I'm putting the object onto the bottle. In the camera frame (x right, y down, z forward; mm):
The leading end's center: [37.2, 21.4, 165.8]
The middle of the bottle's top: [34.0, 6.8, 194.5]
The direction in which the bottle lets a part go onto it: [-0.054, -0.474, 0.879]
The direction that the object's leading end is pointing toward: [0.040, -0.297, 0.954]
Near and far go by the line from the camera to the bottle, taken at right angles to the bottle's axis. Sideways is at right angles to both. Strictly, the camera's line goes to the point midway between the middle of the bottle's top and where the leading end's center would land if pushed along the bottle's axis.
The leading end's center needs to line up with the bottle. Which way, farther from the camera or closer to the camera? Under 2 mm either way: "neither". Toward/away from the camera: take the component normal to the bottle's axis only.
neither

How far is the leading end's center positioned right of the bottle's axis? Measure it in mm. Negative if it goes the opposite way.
1.7

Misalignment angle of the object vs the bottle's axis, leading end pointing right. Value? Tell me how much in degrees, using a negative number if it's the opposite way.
0

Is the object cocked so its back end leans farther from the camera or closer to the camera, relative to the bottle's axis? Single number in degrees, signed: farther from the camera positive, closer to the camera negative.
-12
